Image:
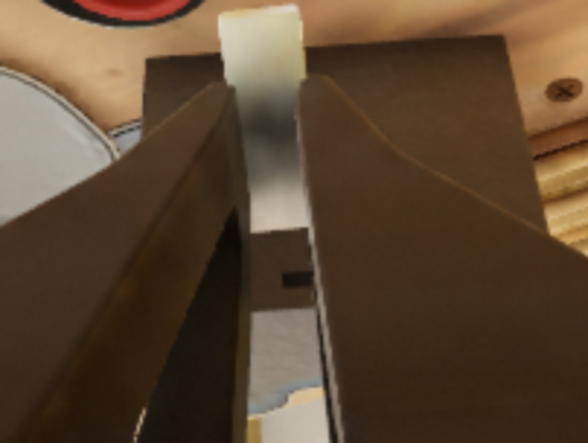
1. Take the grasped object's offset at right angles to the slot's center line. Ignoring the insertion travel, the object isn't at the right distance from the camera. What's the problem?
It's too close to the camera.

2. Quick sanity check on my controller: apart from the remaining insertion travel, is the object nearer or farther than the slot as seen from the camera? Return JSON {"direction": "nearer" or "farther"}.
{"direction": "nearer"}

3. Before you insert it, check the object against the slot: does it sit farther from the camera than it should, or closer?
Closer

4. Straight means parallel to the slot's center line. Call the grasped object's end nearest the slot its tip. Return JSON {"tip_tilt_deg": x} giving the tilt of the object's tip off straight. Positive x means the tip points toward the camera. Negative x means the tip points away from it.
{"tip_tilt_deg": 14}

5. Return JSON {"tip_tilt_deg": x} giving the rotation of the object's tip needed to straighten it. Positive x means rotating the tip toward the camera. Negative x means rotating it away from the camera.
{"tip_tilt_deg": -14}

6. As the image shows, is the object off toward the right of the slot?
No
